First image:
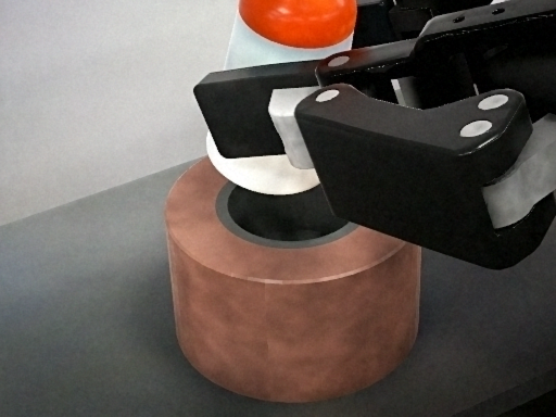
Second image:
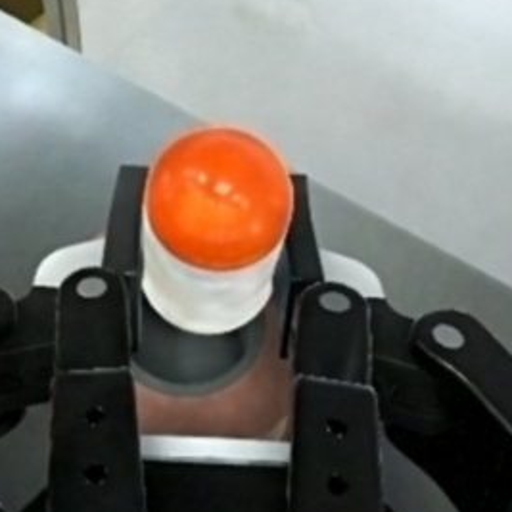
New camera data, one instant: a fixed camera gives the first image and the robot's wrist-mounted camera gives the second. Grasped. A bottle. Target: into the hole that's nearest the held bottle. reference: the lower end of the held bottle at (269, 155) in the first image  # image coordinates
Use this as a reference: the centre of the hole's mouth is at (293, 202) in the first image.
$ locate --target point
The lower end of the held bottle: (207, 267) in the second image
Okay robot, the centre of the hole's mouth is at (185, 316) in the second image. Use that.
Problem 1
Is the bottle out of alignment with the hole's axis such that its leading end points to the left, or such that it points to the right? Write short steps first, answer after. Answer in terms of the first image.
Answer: Leading end at (269, 155)
30 mm back along its center line: (286, 65)
If it were straight, that would be at (264, 56)
The difference has a component of 21.6 px to the right
At about 3.92 px/mm, that's 21.6 / 3.92 = 5.5 mm
Its top leans asin(5.5 / 30) = 11° that way, so its leading end points to the left
Answer: left
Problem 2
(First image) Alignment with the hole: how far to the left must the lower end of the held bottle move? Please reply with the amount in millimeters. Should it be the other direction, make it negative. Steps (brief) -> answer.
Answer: Leading end at (269, 155), hole at (293, 202)
Gap along the axis ≈ 9.8 mm
Pushed straight in, it lands at (270, 185)
Its miss has a component of 21.8 px to the left
Scale that way ≈ 3.7 px/mm
Offset = 21.8 / 3.7 = 5.9 mm
Answer: -5.9
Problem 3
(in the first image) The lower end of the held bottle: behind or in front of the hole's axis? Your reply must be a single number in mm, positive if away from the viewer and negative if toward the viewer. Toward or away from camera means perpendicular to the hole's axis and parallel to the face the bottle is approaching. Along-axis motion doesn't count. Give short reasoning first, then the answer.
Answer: The first image: leading end at (269, 155), hole at (293, 202)
The second image: leading end at (207, 267), hole at (185, 316)
Let g be the gap along the axis, d the offset away from the first image's camera, and s the offset to the right in the first image
s ≈ -5.9 mm
In the first image it looks 12.8 mm out along the axis: 0.82 g + 0.57 d + 0.01 s = 12.8
In the second image it looks 3.8 mm across the axis (right is positive): 0.84 d + 0.55 s = 3.8
Solving: g = 9.9 mm, d = 8.4 mm
Answer: 8.4
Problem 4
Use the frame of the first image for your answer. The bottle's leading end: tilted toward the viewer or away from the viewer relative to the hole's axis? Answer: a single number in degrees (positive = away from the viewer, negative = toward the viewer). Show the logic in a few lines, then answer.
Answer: If it were straight, the bottle would be seen about 57° from end-on
It's seen about 50° from end-on
Its top leans 57 - 50 = 7° toward the viewer, so its leading end points away from the viewer
Answer: 7
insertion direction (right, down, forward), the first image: [0.03, 0.82, 0.57]
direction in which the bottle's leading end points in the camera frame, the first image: [-0.15, 0.73, 0.67]
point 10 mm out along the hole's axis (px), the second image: (188, 298)
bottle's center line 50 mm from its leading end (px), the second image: (220, 192)
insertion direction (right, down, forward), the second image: [-0.08, 0.63, 0.77]
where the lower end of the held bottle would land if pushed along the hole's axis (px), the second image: (204, 285)
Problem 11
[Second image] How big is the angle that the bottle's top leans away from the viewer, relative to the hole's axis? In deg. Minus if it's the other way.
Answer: -13
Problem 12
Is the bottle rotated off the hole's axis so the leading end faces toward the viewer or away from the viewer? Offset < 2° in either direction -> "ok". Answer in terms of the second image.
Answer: away
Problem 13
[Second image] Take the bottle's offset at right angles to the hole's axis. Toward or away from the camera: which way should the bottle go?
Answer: Toward the camera
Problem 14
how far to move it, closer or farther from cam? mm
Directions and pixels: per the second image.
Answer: closer, 9.6 mm
